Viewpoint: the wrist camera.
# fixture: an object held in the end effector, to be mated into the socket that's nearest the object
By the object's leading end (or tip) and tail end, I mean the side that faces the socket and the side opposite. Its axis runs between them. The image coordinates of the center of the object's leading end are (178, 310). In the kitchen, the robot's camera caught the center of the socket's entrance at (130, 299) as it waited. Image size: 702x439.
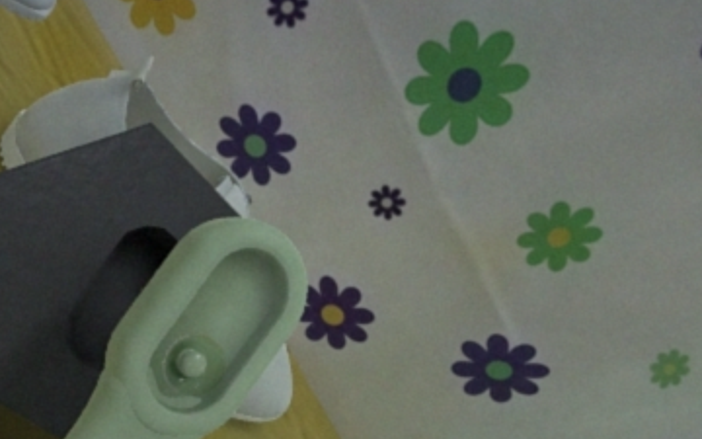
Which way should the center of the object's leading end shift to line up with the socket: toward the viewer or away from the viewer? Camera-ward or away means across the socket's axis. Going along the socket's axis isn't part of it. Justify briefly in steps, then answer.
Leading end at (178, 310), socket at (130, 299)
Gap along the axis ≈ 27.7 mm
Pushed straight in, it lands at (141, 303)
Its miss has a component of 10.7 px away from the viewer
Scale that way ≈ 2.48 px/mm
Offset = 10.7 / 2.48 = 4.3 mm
So: Toward
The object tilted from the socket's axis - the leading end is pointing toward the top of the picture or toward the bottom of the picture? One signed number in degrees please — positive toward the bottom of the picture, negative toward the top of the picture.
-5
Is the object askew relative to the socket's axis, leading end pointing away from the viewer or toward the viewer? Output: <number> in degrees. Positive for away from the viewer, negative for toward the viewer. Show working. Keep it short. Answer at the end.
Leading end at (178, 310)
30 mm back along its center line: (206, 325)
If it were straight, that would be at (229, 320)
The difference has a component of 19.1 px toward the viewer
At about 2.86 px/mm, that's 19.1 / 2.86 = 6.7 mm
Its tail end leans asin(6.7 / 30) = 13° that way, so its leading end points away from the viewer
So: 13
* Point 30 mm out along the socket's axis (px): (170, 306)
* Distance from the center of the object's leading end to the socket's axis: 4.4 mm
